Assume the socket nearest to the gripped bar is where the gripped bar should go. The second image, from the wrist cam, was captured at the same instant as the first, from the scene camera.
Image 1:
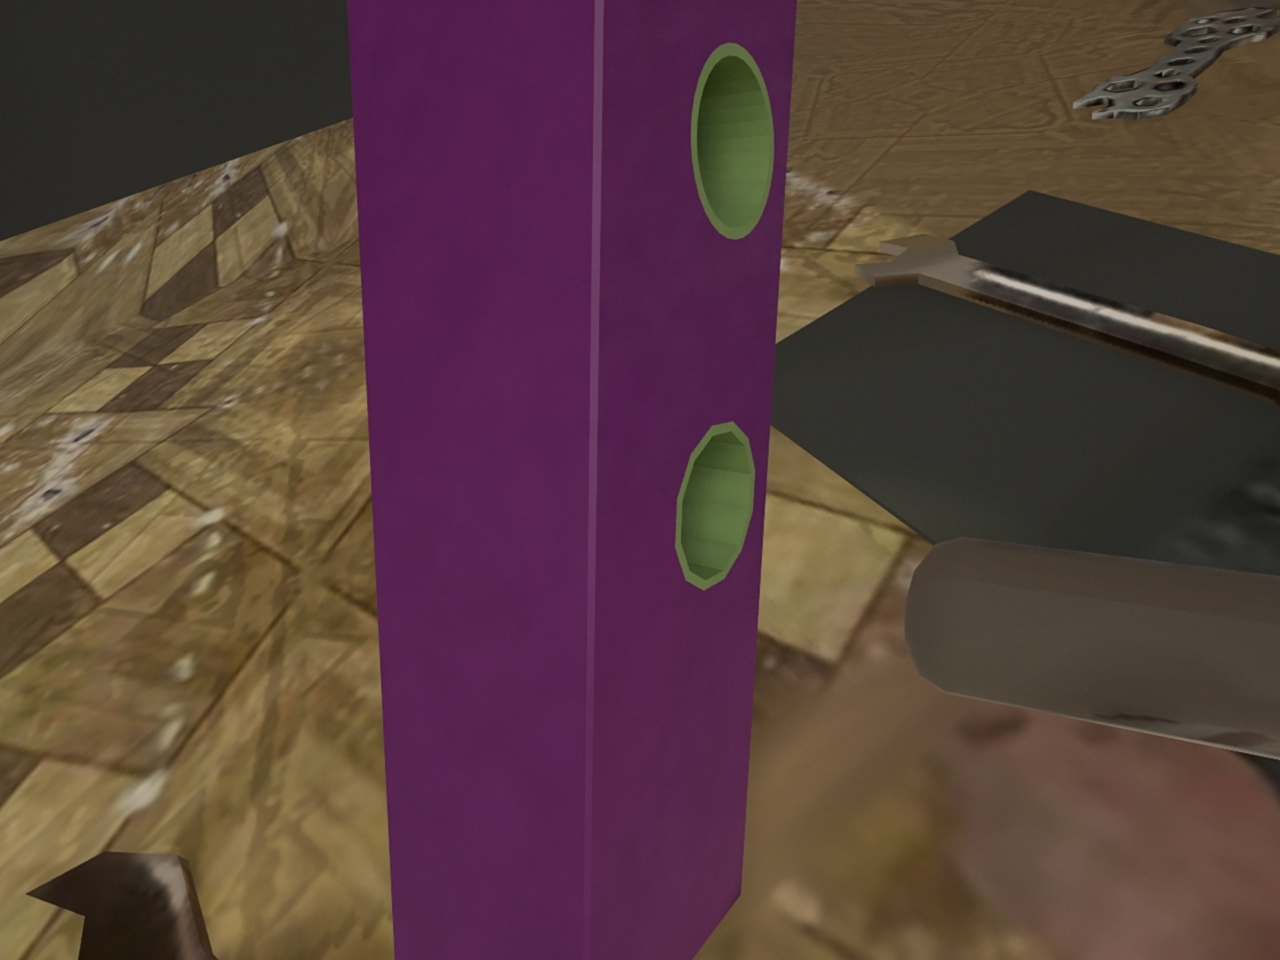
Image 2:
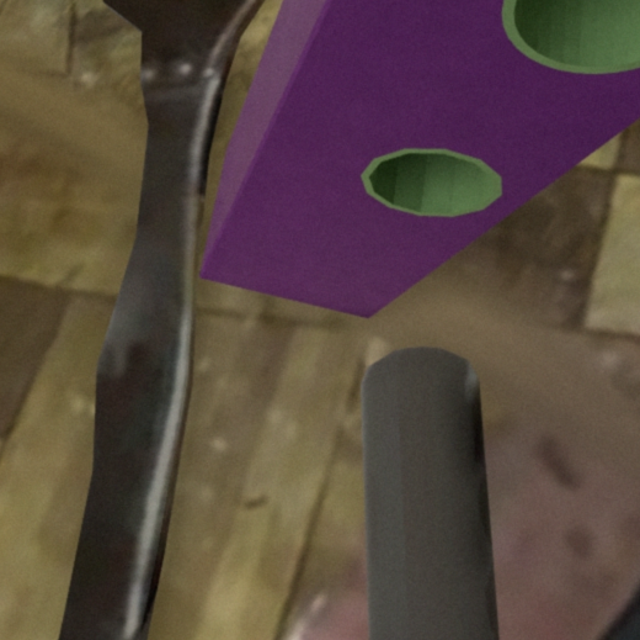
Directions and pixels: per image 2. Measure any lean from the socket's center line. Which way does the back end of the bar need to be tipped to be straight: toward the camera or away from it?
The back end needs to be tipped toward the camera.

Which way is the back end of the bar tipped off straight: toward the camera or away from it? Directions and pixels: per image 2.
The back end is tipped away from the camera.

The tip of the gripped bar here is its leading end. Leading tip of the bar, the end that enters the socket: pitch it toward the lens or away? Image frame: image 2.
Away

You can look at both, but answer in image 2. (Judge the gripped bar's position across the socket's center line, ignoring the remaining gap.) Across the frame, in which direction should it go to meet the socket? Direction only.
left

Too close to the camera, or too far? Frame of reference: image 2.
Too far.

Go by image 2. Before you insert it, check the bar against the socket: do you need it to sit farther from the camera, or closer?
Closer

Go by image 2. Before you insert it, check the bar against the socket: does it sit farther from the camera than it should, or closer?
Farther

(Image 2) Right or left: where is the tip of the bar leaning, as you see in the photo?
left

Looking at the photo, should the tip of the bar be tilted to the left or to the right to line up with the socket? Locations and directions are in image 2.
To the right.

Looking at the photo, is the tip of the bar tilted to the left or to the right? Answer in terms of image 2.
To the left.
